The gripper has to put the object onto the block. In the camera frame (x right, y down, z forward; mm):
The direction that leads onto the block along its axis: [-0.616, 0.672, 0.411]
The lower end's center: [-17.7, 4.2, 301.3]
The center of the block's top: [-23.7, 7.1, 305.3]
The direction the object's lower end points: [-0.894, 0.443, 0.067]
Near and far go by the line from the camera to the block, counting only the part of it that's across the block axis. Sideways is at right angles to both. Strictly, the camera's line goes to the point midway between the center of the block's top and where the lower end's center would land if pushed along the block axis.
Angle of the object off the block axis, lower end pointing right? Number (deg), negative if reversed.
-22

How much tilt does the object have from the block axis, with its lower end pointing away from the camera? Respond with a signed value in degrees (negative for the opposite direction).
-19

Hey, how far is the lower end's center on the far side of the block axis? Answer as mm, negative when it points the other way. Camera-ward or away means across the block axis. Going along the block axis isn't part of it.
-1

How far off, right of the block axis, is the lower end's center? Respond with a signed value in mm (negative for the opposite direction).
+2
